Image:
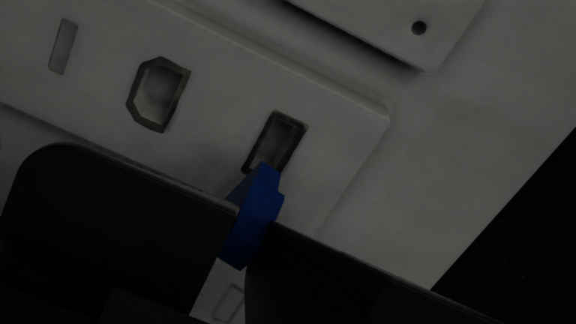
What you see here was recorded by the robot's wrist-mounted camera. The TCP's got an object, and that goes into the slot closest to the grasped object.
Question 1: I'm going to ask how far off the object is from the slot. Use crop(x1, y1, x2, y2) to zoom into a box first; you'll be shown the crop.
crop(130, 100, 340, 310)
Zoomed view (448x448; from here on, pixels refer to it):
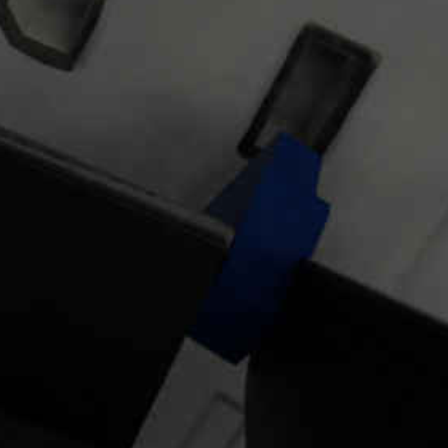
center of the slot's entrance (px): (306, 106)

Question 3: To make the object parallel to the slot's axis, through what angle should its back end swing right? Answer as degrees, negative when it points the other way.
1

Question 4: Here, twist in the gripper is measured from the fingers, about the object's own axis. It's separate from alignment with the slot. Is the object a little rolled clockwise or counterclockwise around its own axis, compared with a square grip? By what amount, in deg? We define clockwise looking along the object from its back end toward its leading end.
13° clockwise
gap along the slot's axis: 11.3 mm
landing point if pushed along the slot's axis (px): (270, 140)

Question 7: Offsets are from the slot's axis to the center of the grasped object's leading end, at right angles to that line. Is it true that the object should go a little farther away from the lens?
No

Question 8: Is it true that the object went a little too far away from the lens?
Yes
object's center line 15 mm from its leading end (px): (242, 261)
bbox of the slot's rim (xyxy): [252, 39, 363, 169]

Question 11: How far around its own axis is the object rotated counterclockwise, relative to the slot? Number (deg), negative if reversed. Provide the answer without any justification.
-11

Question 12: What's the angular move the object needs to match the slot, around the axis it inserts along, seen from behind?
11 degrees counterclockwise
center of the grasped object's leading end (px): (260, 185)
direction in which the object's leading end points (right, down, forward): [0.10, -0.58, 0.81]

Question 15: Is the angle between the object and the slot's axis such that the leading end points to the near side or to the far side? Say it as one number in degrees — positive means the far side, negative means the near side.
-4

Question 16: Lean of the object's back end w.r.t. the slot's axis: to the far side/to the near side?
far side

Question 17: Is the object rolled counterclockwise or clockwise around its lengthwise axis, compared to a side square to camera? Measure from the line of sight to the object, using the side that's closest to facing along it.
clockwise
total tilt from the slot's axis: 4°
